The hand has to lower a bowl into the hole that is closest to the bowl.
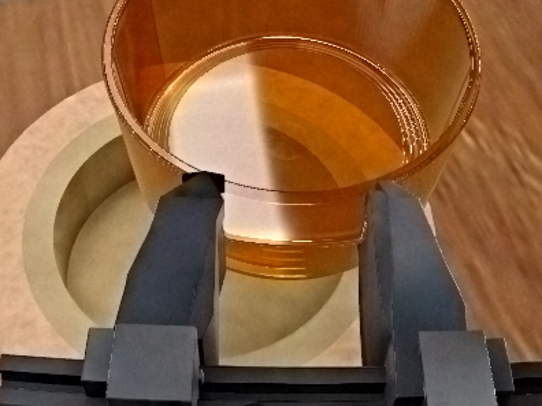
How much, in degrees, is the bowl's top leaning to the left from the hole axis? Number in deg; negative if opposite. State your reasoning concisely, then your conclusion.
Lower end at x=285, y=145
30 mm back along its center line: x=291, y=68
If it were straight, that would be at x=292, y=60
The difference has a component of 1.7 px to the left
At about 4.36 px/mm, that's 1.7 / 4.36 = 0.4 mm
Its top leans asin(0.4 / 30) = 1° that way, so its lower end points to the right
So: 1
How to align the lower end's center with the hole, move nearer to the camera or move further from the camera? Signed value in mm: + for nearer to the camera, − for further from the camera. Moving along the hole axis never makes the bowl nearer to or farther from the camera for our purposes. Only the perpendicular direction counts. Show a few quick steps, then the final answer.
Lower end at x=285, y=145, hole at x=201, y=224
Gap along the axis ≈ 27.1 mm
Pushed straight in, it lands at x=281, y=207
Its miss has a component of 18.3 px further from the camera
Scale that way ≈ 2.91 px/mm
Offset = 18.3 / 2.91 = 6.3 mm
So: 6.3
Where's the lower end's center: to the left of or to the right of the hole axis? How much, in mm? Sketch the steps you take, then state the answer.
Lower end at x=285, y=145, hole at x=201, y=224
Gap along the axis ≈ 27.1 mm
Pushed straight in, it lands at x=281, y=207
Its miss has a component of 79.6 px to the right
Scale that way ≈ 3.58 px/mm
Offset = 79.6 / 3.58 = 22.2 mm
So: Right, 22.2 mm
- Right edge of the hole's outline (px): x=350, y=226
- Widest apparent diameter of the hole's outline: 298 px
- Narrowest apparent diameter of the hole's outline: 244 px
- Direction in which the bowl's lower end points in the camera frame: [-0.05, 0.62, 0.78]
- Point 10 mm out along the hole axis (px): x=200, y=203
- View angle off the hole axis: 35°
